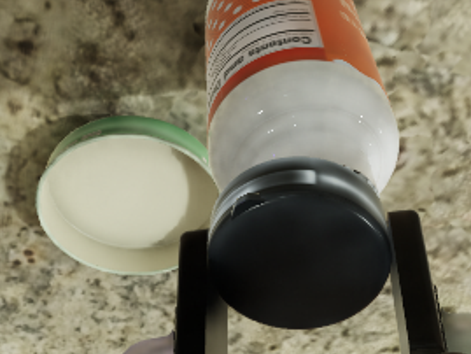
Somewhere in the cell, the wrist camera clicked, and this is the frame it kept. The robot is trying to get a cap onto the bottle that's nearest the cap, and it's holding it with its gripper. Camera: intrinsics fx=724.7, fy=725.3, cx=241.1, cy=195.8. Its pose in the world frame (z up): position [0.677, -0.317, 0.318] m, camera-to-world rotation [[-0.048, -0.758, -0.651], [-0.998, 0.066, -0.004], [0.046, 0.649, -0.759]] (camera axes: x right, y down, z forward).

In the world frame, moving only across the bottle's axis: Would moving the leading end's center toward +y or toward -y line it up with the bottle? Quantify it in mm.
-y, 4.8 mm
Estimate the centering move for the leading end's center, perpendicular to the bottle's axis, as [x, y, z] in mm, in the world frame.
[-1.6, -4.8, 0.0]
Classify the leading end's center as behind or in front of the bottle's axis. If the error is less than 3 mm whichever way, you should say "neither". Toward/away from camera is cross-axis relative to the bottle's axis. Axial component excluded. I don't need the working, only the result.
neither
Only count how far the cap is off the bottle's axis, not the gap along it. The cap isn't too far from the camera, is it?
No, it isn't.
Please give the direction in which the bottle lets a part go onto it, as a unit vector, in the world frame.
[0.00, 0.00, -1.00]
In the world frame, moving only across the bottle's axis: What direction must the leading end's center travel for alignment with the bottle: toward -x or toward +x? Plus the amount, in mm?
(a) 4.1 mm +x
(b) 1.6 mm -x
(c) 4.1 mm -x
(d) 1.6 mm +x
b
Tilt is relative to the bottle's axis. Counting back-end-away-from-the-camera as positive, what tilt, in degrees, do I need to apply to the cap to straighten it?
5 degrees
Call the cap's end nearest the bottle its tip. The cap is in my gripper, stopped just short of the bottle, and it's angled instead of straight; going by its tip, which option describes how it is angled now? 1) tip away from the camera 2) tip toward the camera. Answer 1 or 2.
1
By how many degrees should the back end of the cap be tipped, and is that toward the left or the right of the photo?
4°, toward the right.
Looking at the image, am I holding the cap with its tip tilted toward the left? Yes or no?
No
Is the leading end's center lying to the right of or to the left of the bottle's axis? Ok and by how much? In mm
Left, 4.5 mm
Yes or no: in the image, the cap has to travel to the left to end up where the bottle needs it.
No
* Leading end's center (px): (297, 227)
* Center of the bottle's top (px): (314, 214)
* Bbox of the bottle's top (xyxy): [248, 162, 380, 261]
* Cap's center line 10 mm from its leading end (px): (298, 256)
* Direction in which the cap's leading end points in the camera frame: [0.04, -0.60, 0.80]
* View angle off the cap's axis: 39°
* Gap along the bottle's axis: 5.8 mm
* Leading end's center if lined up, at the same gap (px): (317, 231)
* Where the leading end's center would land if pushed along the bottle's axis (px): (294, 211)
